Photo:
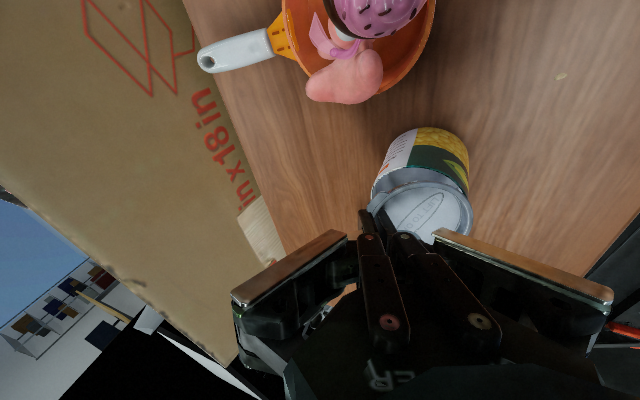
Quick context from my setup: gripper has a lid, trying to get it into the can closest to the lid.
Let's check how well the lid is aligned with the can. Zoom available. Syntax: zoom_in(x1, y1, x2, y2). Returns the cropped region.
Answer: zoom_in(350, 120, 510, 280)
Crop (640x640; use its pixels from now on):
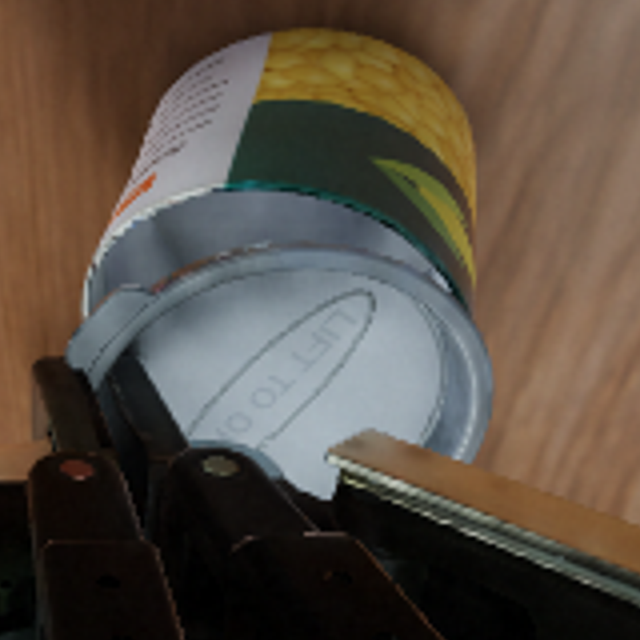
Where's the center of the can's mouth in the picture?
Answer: (263, 337)
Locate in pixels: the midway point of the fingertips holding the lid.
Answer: (82, 411)
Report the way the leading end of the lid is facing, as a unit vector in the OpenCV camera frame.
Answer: [0.08, -0.50, 0.86]
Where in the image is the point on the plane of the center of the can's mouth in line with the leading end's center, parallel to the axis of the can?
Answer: (270, 350)
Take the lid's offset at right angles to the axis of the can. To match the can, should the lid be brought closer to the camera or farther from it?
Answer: Closer
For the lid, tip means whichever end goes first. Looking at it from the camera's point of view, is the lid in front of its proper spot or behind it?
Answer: behind
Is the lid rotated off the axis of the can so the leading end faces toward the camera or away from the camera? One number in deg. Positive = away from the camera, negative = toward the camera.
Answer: +13
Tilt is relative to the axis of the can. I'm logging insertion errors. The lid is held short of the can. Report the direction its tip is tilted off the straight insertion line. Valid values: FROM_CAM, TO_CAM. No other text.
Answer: FROM_CAM
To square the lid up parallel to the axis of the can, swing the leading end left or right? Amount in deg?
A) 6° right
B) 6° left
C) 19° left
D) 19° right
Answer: D
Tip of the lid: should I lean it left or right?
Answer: Right.
